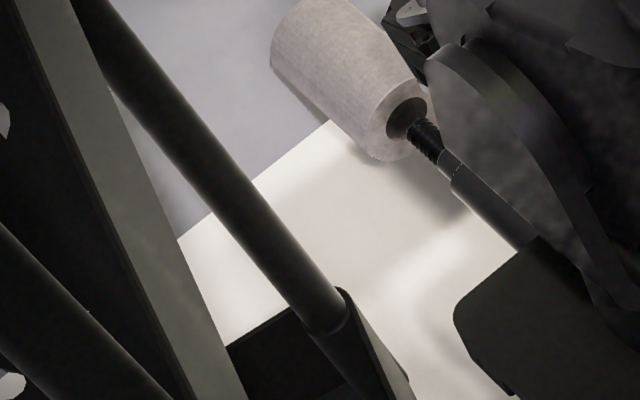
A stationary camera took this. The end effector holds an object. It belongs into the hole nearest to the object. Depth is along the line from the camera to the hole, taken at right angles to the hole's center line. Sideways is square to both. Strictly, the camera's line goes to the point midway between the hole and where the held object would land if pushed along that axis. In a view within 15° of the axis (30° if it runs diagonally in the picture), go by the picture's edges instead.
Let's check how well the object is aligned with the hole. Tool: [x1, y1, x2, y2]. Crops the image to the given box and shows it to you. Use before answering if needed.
[350, 60, 490, 200]
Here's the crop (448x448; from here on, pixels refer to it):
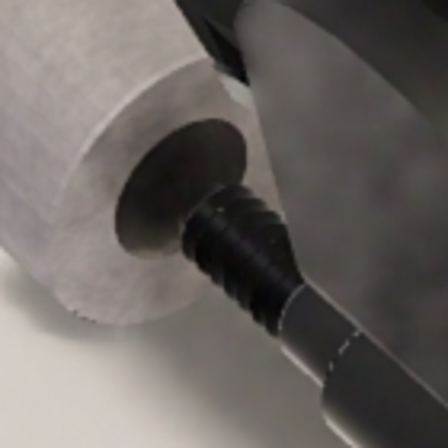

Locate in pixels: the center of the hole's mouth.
(181, 189)

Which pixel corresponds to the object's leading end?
(202, 209)

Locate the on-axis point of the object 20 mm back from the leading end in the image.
(341, 335)

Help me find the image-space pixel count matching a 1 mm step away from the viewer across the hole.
6.9

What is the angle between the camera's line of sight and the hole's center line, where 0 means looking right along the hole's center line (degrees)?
53

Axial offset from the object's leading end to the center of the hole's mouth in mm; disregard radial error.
2.7 mm

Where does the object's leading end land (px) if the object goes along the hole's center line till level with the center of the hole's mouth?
(183, 192)
